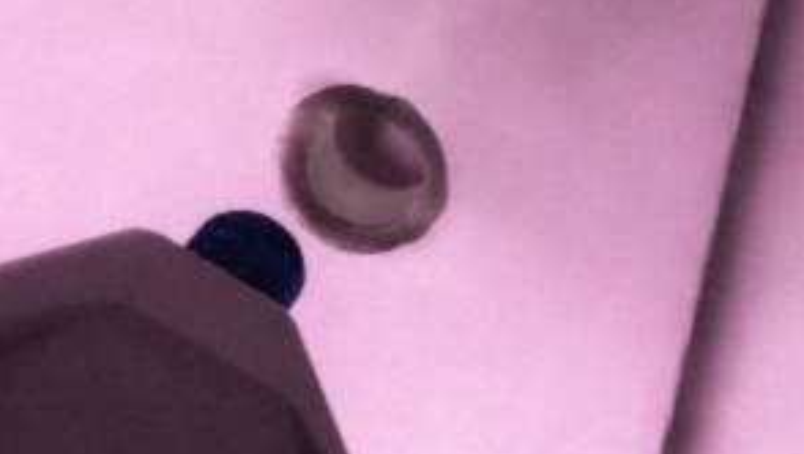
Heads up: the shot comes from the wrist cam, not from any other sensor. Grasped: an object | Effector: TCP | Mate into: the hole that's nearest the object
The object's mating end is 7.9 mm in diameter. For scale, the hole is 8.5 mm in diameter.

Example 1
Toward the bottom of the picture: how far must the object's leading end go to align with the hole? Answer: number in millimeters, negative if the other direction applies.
-0.7
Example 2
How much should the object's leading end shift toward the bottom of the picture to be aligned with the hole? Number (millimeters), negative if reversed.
-0.7
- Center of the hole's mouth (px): [363, 172]
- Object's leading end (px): [247, 264]
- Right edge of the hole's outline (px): [423, 178]
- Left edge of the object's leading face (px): [189, 256]
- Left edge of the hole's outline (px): [305, 165]
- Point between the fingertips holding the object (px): [116, 351]
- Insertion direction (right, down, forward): [0.34, -0.34, 0.88]
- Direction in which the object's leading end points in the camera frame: [0.35, -0.35, 0.87]
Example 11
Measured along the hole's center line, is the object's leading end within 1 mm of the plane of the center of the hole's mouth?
No
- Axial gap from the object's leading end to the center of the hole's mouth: 18.9 mm
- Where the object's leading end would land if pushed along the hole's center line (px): [317, 175]
